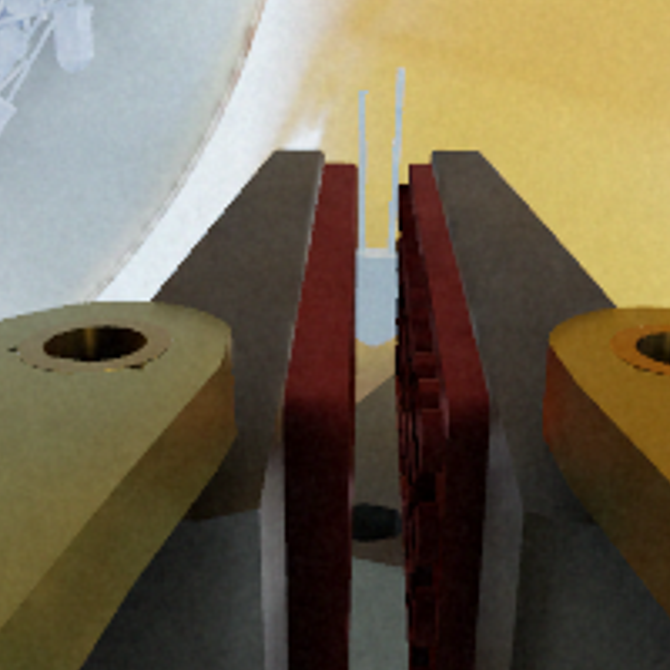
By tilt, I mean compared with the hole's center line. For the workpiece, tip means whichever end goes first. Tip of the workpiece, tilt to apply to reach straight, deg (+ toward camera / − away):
-4°

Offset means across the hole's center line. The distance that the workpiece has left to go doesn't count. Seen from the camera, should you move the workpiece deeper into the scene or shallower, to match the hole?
Deeper

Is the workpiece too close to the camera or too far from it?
Too close

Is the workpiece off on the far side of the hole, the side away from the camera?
No
